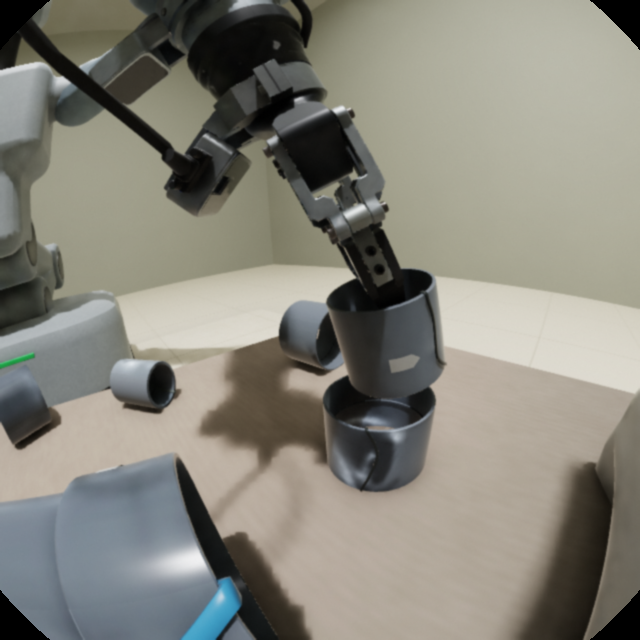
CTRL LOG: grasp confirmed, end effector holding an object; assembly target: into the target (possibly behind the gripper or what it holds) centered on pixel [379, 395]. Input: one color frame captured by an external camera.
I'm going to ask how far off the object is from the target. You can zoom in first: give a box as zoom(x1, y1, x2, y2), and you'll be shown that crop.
zoom(310, 280, 560, 530)
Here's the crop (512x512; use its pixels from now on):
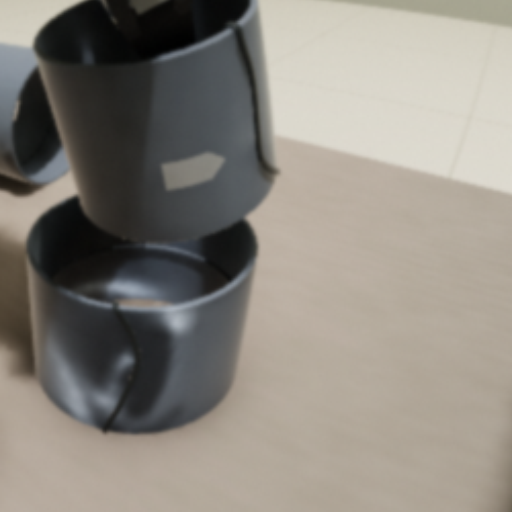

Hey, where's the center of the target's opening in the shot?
[142, 237]

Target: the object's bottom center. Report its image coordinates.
[179, 178]

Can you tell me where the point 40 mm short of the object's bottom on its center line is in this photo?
[159, 76]

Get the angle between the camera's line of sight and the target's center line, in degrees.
58°

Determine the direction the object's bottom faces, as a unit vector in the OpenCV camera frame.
[0.29, 0.88, 0.38]

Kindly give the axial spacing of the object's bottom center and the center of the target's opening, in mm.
30 mm

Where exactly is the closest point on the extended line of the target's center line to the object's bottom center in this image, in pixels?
[144, 166]

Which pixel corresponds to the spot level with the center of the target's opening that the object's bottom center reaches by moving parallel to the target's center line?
[175, 250]

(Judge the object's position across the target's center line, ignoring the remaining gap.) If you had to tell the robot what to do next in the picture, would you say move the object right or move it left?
I'd say move it left.

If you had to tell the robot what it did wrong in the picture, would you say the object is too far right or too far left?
I'd say it's too far right.

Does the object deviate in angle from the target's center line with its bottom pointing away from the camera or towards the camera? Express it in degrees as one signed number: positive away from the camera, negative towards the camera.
9

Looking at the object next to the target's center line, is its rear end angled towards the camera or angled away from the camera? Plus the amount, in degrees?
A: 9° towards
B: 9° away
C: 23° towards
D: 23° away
A

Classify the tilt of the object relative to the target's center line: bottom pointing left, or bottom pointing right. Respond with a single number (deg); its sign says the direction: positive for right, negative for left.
11

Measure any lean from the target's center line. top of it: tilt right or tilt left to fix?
right

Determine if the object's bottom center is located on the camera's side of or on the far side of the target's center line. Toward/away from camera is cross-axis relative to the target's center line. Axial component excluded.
camera's side

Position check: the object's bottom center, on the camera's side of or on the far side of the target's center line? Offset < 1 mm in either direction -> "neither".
camera's side
